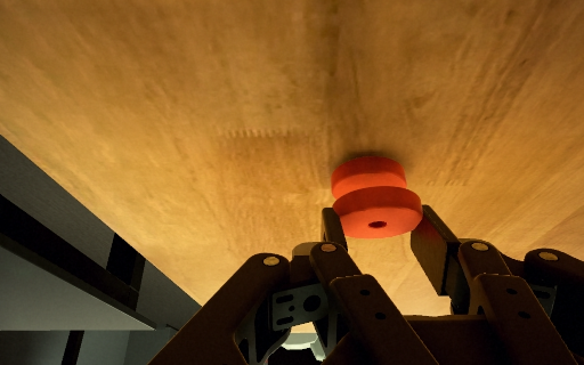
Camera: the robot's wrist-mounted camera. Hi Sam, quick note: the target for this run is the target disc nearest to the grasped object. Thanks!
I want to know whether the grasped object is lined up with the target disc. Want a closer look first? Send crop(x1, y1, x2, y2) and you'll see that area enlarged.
crop(280, 80, 480, 280)
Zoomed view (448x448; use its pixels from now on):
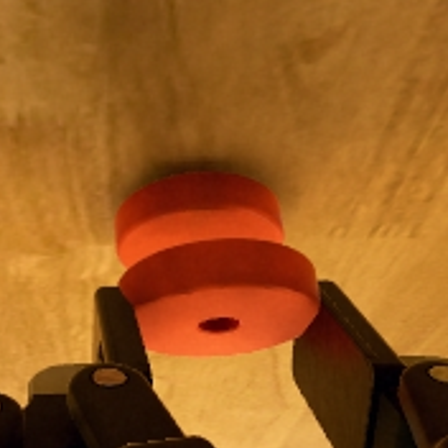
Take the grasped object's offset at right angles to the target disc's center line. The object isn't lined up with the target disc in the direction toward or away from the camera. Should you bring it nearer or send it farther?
Farther
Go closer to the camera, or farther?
Farther.
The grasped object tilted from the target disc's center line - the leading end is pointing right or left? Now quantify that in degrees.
0.0°
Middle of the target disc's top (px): (199, 251)
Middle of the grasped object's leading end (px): (213, 279)
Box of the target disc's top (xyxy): [116, 207, 284, 287]
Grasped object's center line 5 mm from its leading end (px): (216, 303)
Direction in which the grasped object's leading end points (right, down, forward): [-0.01, -0.89, 0.46]
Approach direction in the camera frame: [0.00, -0.87, 0.50]
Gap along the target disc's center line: 18.1 mm
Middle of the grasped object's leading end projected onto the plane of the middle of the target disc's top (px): (204, 199)
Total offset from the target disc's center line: 22.0 mm
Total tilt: 2.4°
